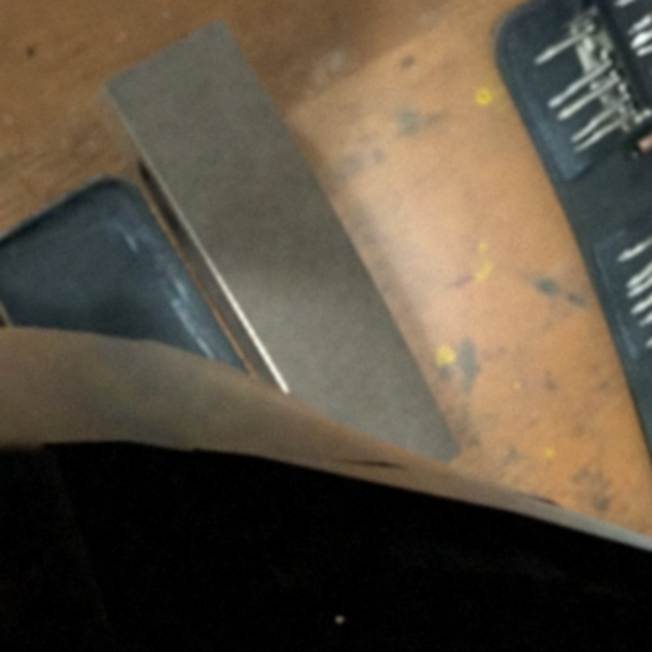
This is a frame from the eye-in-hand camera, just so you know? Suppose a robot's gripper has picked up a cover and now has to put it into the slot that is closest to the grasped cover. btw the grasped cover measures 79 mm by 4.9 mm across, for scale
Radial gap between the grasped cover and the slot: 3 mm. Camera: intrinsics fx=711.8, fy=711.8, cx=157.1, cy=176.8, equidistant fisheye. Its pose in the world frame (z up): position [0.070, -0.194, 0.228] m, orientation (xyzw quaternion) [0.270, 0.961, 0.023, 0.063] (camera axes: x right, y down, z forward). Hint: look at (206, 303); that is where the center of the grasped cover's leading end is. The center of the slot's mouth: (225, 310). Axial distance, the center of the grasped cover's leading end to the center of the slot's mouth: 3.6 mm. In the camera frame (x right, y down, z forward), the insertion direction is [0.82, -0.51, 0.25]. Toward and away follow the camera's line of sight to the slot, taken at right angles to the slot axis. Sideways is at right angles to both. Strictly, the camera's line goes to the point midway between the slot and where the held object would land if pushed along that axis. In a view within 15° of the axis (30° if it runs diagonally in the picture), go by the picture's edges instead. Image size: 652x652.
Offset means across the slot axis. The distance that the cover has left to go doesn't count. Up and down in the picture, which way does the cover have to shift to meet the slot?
Down
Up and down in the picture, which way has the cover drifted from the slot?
Up
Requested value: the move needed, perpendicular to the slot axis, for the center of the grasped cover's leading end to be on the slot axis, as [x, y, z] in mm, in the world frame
[0.7, 4.6, -1.7]
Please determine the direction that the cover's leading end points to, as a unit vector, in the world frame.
[-0.93, 0.00, -0.38]
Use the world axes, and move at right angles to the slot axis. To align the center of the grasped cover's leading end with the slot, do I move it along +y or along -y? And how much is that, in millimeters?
+y, 4.6 mm
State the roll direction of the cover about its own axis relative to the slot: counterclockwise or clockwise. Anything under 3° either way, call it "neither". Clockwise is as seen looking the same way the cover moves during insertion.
neither
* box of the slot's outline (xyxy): [137, 163, 314, 448]
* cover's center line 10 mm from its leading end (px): (171, 326)
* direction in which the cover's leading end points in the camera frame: [0.83, -0.51, 0.25]
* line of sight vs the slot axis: 77°
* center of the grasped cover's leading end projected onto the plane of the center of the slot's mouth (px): (218, 295)
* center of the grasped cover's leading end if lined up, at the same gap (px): (213, 318)
